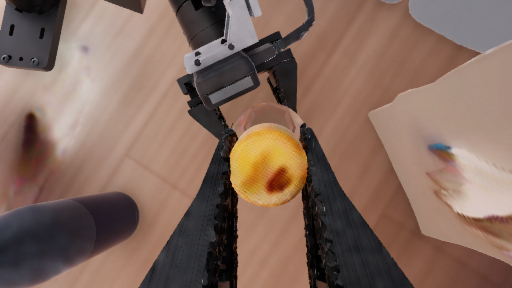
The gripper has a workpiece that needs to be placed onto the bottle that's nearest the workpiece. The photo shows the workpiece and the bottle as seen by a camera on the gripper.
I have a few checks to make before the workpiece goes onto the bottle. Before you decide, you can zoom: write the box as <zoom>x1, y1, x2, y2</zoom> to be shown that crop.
<zoom>180, 70, 360, 250</zoom>
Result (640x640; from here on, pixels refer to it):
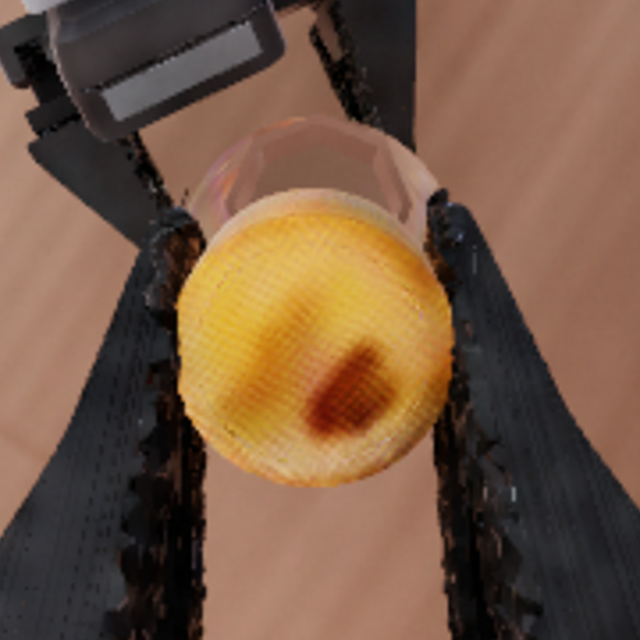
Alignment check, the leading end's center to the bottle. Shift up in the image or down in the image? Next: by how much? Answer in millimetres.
up, 15.4 mm
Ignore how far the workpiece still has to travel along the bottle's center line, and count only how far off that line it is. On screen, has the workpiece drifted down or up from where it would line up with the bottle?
Down
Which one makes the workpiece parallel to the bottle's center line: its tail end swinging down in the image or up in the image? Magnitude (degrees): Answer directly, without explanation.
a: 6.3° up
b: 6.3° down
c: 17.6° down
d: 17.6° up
d
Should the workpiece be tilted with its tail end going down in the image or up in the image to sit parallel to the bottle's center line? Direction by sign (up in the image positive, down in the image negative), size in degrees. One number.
17.6
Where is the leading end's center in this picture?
(313, 310)
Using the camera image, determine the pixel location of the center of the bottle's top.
(317, 204)
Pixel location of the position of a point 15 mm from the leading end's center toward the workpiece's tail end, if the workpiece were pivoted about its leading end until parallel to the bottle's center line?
(313, 306)
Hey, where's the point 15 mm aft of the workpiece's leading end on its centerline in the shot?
(312, 346)
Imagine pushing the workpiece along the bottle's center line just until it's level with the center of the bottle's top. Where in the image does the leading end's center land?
(313, 312)
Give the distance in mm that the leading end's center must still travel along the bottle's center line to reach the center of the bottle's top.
Unclear when looking along the axis: probably 3 to 17 mm. A look from the side would settle it.
